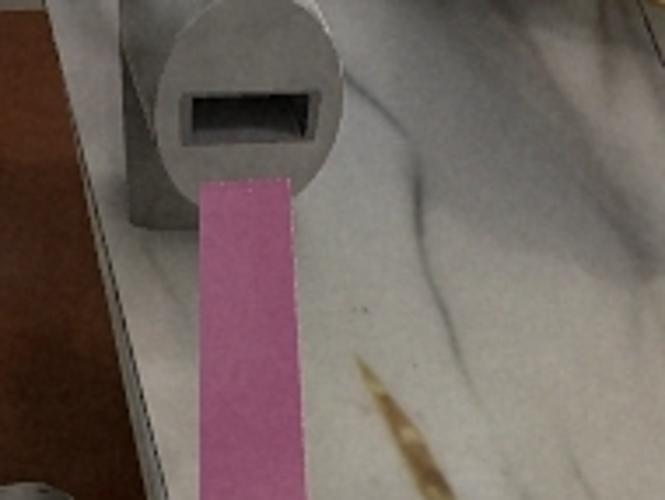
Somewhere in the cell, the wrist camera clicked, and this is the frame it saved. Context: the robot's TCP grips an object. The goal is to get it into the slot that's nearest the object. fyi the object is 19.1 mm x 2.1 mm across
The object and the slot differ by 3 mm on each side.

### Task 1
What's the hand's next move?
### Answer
Swing the object's back end 12 degrees to the right and 5 degrees away from the viewer, pivoting on its leading end. Roll it 8 degrees clockwise, as seen from its back end. Shift the object 5.9 mm to the right and 5.1 mm toward the viewer. Then guide it straight in.
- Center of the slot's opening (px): (250,118)
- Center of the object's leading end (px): (244,184)
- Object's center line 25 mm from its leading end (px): (247,268)
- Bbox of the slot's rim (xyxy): [190, 93, 310, 142]
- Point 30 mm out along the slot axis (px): (288,216)
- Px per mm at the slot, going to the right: 5.1
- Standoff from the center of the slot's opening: 8.9 mm
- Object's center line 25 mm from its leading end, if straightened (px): (275,267)
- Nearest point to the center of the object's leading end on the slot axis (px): (261,146)
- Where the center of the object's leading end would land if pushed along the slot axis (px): (234,157)
